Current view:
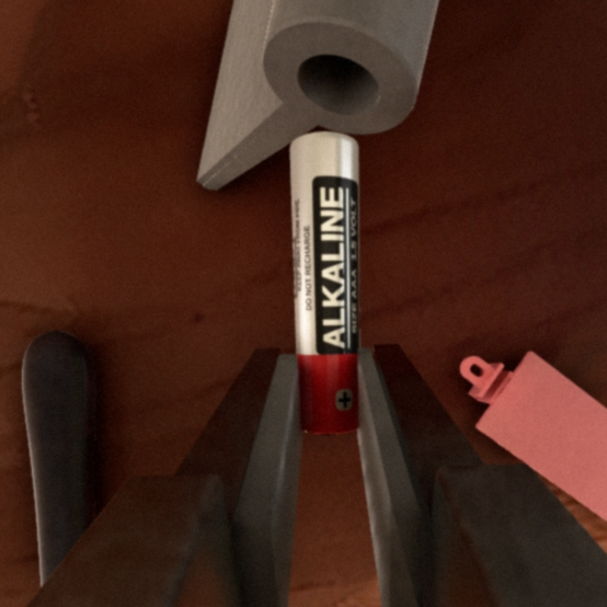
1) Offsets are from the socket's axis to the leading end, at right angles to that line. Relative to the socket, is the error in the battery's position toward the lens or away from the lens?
Toward the lens

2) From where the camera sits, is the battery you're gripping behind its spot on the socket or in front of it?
In front

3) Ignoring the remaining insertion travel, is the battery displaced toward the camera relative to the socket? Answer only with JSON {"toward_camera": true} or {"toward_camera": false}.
{"toward_camera": true}

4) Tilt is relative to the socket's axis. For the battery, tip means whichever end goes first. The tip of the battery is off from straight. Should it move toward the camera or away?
away

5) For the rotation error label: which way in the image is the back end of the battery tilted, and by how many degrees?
Right, 15°

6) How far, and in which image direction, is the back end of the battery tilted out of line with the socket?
15° to the right

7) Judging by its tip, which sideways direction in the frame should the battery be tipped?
Right
